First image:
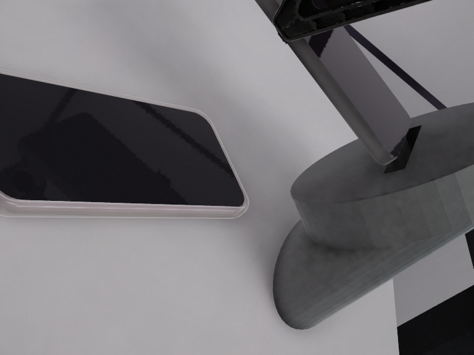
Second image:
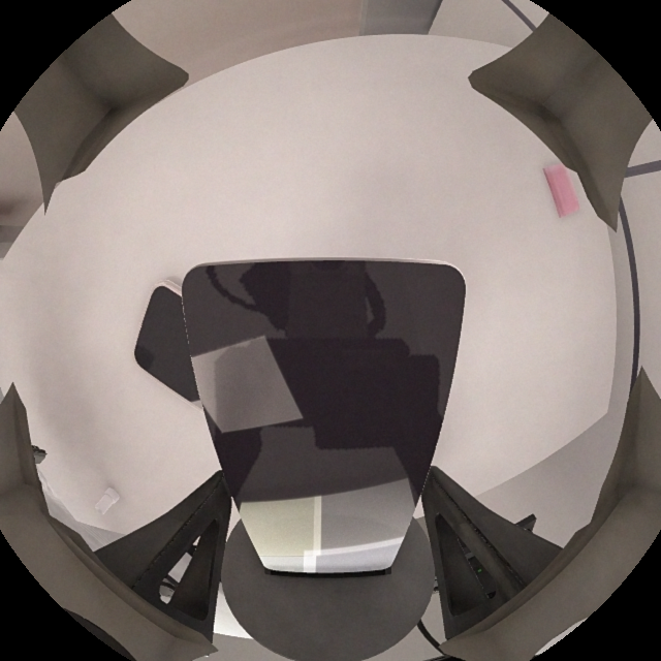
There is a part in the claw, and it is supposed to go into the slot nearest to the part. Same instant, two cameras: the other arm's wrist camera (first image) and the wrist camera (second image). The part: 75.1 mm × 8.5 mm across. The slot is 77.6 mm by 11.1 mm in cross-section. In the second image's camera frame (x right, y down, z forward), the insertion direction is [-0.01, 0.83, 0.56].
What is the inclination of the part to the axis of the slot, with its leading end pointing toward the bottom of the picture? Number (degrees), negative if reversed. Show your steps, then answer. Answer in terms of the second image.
Leading end at (327, 567)
50 mm back along its center line: (326, 531)
If it were straight, that would be at (327, 558)
The difference has a component of 27.1 px toward the top of the picture
At about 1.95 px/mm, that's 27.1 / 1.95 = 13.9 mm
Its tail end leans asin(13.9 / 50) = 16° that way, so its leading end points toward the bottom of the picture
So: 16

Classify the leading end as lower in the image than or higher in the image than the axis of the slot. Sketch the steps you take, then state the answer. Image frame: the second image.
Leading end at (327, 567), slot at (327, 570)
Gap along the axis ≈ 3.0 mm
Pushed straight in, it lands at (327, 567)
Its miss has a component of 2.7 px toward the top of the picture
Scale that way ≈ 1.43 px/mm
Offset = 2.7 / 1.43 = 1.9 mm
So: Higher
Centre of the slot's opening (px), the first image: (404, 147)
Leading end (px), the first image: (399, 143)
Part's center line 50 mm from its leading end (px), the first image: (345, 70)
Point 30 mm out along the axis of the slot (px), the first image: (386, 96)
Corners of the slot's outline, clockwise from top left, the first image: (403, 130), (421, 124), (405, 168), (383, 174)
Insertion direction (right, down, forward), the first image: [0.39, 0.90, 0.20]
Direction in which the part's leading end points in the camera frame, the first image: [0.61, 0.79, 0.06]
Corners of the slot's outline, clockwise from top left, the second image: (265, 558), (390, 558), (391, 574), (264, 574)
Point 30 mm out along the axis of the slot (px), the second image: (327, 566)
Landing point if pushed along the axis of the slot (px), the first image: (401, 148)

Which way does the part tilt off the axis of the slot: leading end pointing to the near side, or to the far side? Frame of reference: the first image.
Near side

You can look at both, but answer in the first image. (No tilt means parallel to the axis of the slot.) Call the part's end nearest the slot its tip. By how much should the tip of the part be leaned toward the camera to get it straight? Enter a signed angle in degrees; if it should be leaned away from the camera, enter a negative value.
-3°

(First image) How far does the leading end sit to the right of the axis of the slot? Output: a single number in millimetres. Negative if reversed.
-1.9
